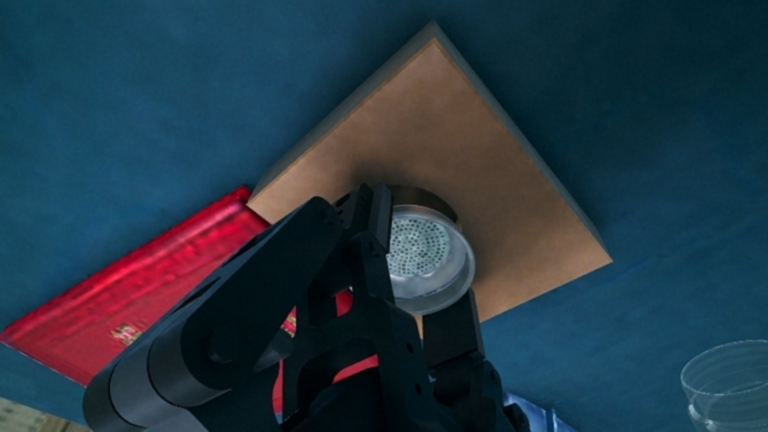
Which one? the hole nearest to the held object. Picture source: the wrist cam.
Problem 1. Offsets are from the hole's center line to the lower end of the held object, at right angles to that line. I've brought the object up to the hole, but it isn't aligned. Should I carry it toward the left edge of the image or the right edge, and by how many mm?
The left edge, 4.3 mm
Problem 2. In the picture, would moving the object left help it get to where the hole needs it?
Yes
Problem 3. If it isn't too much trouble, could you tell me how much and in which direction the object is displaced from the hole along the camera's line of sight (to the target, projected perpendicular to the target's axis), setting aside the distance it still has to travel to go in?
2.4 mm away from the camera
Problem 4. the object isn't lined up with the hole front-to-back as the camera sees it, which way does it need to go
forward, toward the camera
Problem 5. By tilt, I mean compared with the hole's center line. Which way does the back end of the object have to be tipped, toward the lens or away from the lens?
Away from the lens
